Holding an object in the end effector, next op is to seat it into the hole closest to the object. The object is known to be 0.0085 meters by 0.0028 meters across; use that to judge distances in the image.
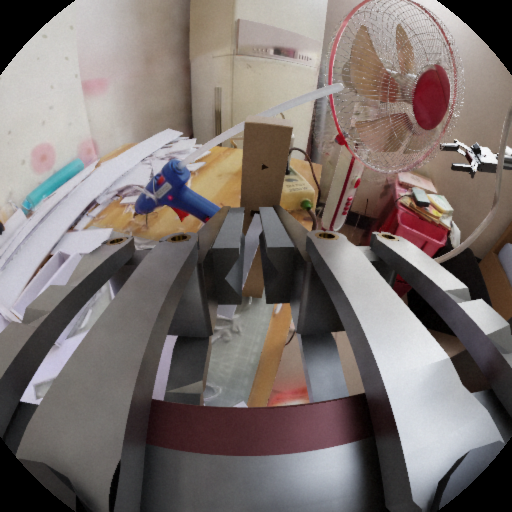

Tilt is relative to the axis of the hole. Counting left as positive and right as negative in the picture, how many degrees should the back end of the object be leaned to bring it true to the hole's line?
-12°
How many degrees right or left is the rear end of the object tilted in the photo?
12° left.
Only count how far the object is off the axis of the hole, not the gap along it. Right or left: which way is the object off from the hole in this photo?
It's off to the right.
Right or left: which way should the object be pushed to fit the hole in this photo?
It should be pushed to the left.
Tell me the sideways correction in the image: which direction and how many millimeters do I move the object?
Left, 1.8 mm
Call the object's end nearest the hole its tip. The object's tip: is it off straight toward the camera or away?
Toward, by 10°.
